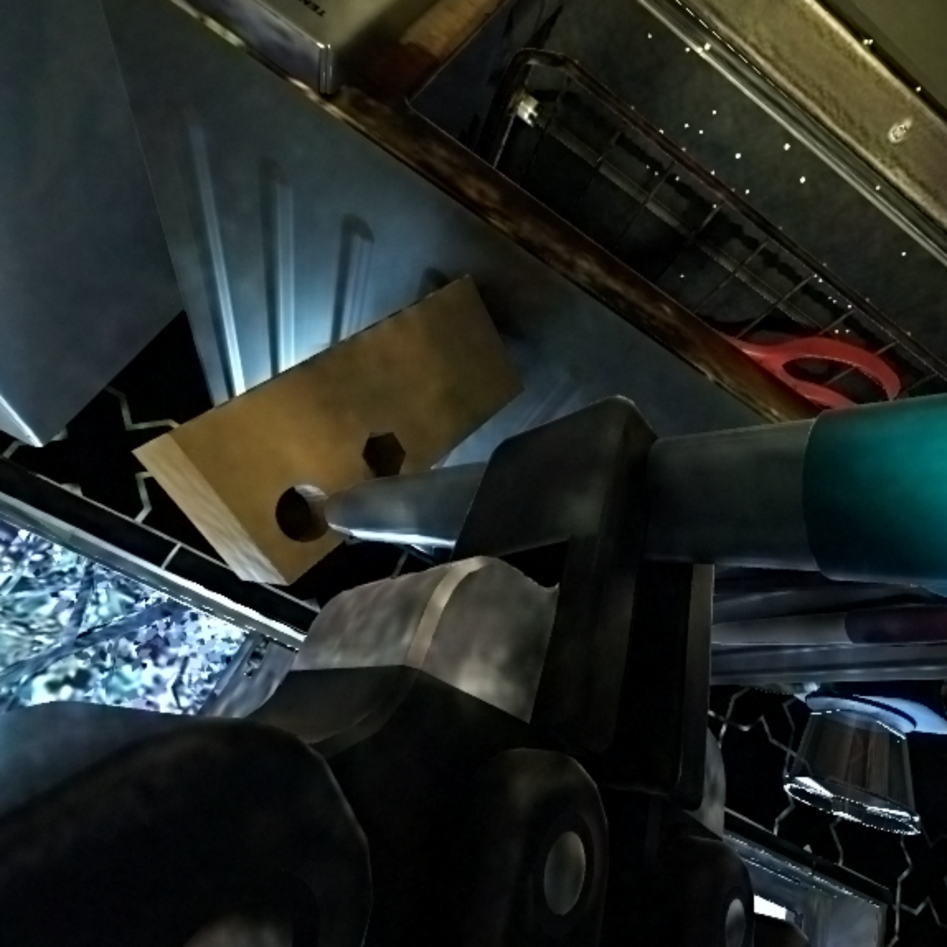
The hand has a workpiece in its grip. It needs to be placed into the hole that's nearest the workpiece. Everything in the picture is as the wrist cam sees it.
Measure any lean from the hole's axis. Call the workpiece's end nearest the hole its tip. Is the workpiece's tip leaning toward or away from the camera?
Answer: It's leaning away from the camera.
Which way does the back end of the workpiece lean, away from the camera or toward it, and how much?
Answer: Toward the camera, 2 degrees.
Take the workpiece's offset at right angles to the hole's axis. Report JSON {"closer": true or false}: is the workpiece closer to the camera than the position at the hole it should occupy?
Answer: {"closer": false}
